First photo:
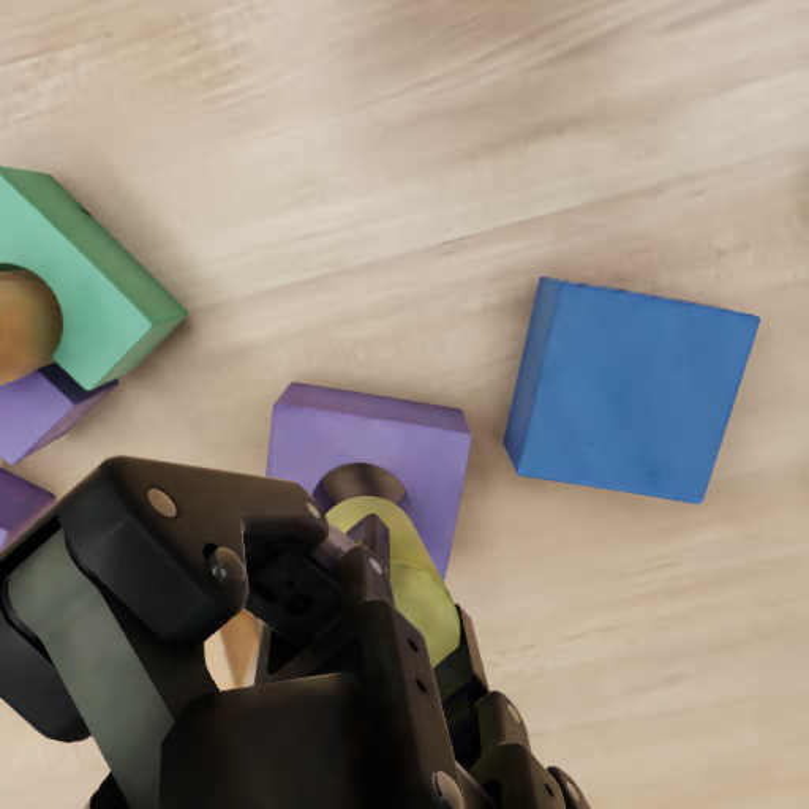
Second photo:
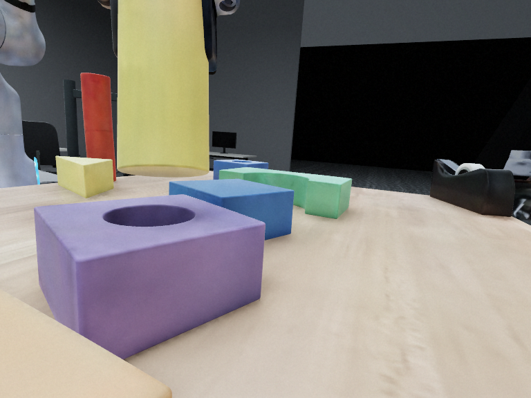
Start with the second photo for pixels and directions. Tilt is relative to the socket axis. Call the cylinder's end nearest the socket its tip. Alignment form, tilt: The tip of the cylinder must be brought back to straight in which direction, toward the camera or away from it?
The tip must be brought back 14° away from the camera.
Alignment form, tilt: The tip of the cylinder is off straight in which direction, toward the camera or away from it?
The tip is off straight by 14° toward the camera.
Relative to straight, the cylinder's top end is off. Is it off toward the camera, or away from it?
away
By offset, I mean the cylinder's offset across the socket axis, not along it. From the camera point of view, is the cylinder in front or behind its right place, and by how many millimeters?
In front, 3.1 mm
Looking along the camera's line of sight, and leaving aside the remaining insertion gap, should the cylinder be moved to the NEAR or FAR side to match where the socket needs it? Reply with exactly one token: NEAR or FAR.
FAR
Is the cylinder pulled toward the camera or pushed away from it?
pulled
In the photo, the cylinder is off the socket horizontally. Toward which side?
The right side
